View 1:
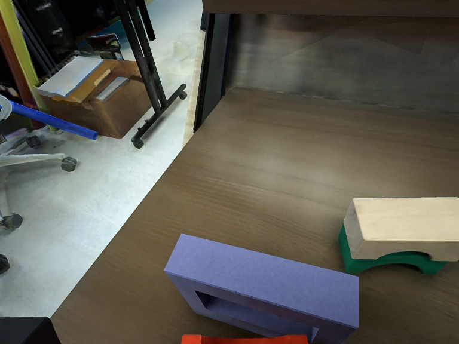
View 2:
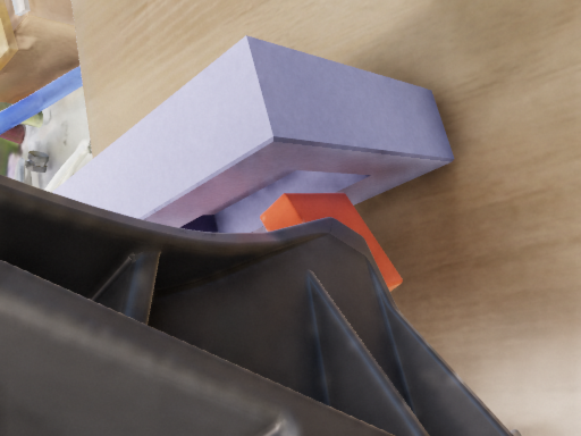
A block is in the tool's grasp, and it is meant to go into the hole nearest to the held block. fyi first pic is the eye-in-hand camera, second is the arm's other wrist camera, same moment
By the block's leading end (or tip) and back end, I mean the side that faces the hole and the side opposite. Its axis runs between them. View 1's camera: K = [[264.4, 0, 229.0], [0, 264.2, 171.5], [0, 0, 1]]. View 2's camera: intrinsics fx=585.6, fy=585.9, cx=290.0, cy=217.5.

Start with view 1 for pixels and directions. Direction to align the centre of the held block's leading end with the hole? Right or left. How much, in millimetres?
Right, 2.9 mm
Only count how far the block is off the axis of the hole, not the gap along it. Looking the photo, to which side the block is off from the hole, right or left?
Left
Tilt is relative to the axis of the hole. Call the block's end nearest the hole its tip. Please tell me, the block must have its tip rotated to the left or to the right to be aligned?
To the right.
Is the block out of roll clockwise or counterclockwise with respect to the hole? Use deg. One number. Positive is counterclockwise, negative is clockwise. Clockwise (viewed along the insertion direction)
-6.2
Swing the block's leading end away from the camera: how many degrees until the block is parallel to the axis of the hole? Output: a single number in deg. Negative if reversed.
3.8
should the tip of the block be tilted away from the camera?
yes
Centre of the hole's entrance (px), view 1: (254, 317)
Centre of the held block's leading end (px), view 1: (243, 337)
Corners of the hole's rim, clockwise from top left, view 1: (194, 290), (319, 328), (311, 343), (205, 308)
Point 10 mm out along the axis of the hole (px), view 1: (249, 337)
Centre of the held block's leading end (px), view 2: (244, 257)
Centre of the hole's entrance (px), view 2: (247, 215)
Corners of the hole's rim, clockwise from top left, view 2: (133, 252), (285, 169), (371, 175), (221, 246)
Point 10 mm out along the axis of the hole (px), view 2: (255, 249)
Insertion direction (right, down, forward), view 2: [-0.25, -0.95, 0.21]
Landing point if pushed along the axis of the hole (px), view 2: (234, 218)
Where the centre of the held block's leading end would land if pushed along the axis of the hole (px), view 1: (249, 314)
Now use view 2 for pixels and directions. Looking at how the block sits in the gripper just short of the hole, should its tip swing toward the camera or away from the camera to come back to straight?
Its tip should swing 8.2° toward the camera.
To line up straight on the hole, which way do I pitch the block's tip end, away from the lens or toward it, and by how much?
Toward the lens, 8.2°
